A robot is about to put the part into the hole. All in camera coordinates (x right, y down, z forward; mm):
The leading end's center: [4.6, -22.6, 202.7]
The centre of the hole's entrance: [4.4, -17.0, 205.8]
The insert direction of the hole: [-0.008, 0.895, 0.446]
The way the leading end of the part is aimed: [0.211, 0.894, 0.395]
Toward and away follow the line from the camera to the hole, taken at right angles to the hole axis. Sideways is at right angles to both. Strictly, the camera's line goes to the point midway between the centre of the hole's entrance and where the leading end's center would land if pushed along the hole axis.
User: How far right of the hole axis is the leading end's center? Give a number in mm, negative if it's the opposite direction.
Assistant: 0.2
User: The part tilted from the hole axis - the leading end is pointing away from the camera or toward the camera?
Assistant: Toward
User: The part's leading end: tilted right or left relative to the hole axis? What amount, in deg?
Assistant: Right, 12.7°
